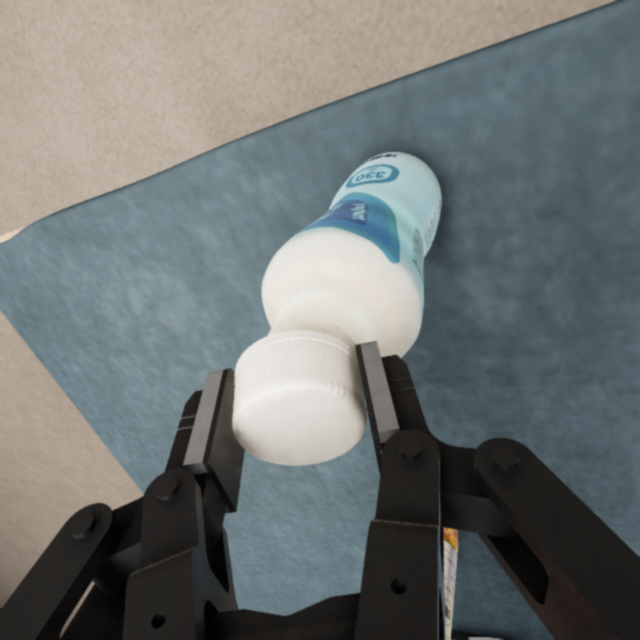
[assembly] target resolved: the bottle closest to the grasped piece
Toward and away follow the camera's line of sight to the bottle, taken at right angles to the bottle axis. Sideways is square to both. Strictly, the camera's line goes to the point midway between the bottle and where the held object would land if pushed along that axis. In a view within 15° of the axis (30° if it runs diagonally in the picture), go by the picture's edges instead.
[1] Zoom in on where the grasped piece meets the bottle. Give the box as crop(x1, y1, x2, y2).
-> crop(210, 270, 420, 480)
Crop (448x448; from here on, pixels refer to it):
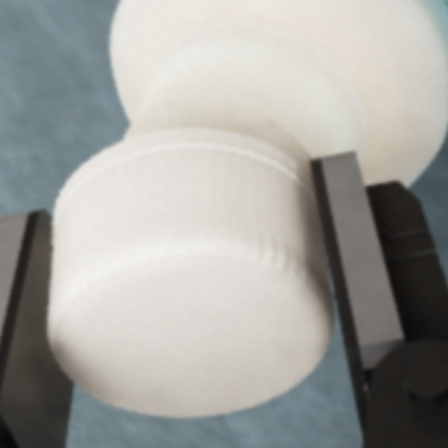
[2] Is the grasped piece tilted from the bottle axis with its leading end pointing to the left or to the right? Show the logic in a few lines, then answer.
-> Leading end at (188, 225)
20 mm back along its center line: (193, 337)
If it were straight, that would be at (138, 321)
The difference has a component of 56.2 px to the right
At about 7.48 px/mm, that's 56.2 / 7.48 = 7.5 mm
Its rear end leans asin(7.5 / 20) = 22° that way, so its leading end points to the left
Answer: left
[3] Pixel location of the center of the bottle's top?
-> (220, 188)
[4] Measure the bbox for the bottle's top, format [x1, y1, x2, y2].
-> [118, 96, 326, 270]
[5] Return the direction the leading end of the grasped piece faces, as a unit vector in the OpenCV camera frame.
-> [-0.07, -0.66, 0.75]
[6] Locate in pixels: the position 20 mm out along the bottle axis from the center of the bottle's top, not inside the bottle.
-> (176, 274)
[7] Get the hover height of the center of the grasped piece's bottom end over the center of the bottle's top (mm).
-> 9.9 mm
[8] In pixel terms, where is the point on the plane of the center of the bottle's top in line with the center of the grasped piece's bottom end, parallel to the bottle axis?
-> (209, 185)
